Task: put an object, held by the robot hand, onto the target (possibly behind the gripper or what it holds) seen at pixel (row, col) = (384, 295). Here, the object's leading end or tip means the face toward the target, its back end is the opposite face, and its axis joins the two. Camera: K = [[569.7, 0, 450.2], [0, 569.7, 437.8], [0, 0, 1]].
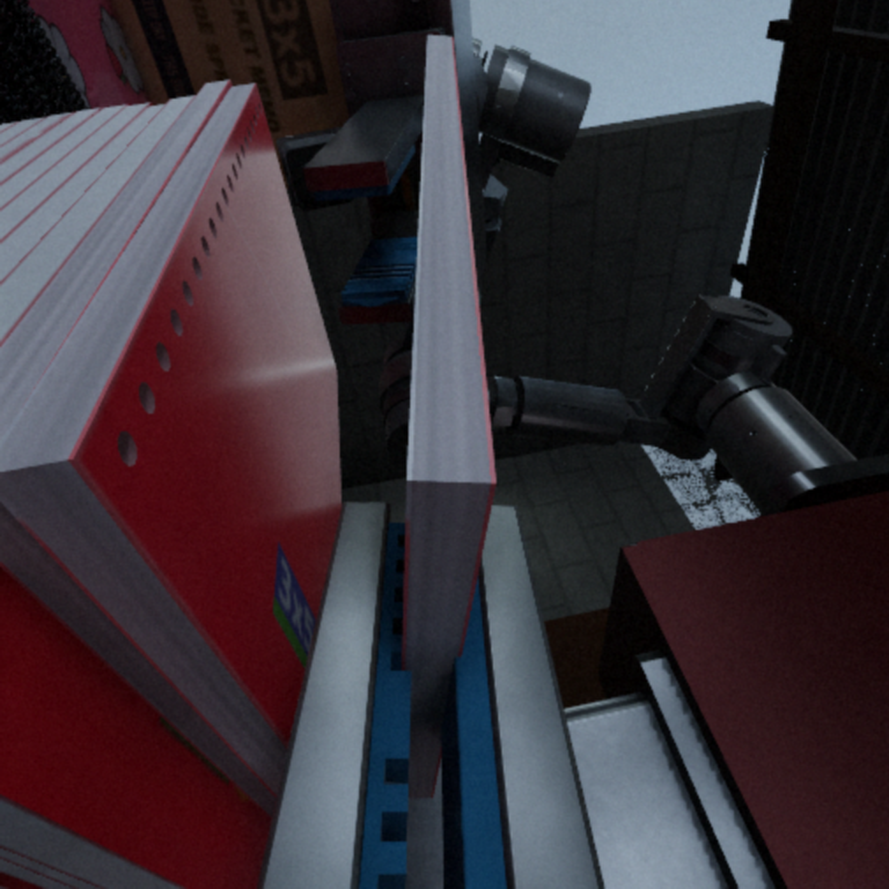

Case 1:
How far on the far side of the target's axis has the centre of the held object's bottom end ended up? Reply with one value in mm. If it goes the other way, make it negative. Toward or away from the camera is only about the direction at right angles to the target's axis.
-1

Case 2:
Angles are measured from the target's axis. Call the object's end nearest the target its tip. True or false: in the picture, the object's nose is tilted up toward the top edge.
True

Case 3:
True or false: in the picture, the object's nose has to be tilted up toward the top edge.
False

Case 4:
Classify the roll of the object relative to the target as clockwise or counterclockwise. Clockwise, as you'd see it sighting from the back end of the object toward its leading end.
Counterclockwise

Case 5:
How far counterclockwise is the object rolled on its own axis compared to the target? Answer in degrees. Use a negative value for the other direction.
5

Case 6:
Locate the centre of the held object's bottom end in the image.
(414, 358)

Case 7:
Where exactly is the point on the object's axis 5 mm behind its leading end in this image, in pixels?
(440, 360)

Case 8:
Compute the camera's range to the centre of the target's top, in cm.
11.4 cm

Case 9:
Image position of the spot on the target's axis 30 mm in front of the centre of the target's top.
(449, 356)

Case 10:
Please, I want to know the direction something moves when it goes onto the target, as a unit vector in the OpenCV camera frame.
[-0.98, 0.18, -0.06]

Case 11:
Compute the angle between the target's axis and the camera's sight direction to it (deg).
80°

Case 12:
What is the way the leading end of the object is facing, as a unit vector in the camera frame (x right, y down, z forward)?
[-1.00, -0.04, -0.06]

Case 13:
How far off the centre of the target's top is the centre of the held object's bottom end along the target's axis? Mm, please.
23 mm

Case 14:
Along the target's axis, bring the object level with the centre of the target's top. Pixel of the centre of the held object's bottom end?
(293, 380)

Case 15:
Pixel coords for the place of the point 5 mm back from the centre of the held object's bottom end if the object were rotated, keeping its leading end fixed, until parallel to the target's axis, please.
(440, 354)

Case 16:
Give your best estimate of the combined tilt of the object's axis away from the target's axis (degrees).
13°
